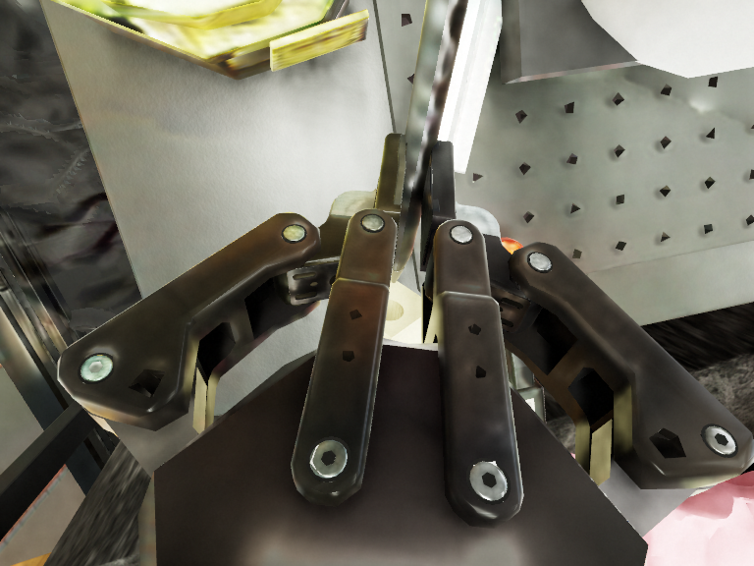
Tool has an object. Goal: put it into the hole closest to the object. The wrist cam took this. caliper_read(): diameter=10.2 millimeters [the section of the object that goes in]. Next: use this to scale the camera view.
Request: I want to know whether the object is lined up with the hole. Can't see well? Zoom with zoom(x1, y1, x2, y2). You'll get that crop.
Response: zoom(270, 150, 460, 340)
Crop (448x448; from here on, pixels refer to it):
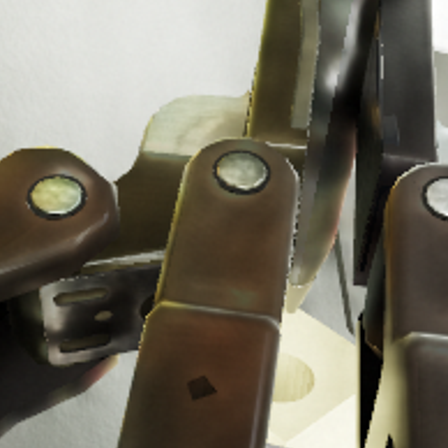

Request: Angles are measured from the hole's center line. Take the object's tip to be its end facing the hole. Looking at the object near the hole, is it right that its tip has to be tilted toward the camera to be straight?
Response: Yes

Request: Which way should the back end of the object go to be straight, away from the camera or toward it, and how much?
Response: Away from the camera, 12 degrees.

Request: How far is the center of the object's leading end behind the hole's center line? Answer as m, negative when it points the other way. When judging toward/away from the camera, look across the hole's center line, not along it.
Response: 0.0022

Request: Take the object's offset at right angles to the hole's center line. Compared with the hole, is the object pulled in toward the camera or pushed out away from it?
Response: Pushed out

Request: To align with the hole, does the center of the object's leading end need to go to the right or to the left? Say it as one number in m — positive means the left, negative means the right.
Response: 0.0006

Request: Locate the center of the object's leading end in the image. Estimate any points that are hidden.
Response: [290, 309]

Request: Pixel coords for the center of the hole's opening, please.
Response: [277, 376]

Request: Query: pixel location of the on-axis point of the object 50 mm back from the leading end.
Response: [334, 82]

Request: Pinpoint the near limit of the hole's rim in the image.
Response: [273, 402]

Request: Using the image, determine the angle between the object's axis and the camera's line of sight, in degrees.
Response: 41°

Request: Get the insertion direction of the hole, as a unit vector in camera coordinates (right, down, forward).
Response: [-0.09, 0.78, 0.62]

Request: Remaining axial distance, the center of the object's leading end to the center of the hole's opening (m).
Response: 0.0142 m

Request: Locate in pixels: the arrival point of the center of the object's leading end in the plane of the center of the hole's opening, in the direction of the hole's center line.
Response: [281, 369]

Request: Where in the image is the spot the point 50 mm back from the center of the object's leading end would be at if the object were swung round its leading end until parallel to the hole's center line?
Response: [328, 44]

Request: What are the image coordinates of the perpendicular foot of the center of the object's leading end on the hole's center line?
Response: [285, 316]
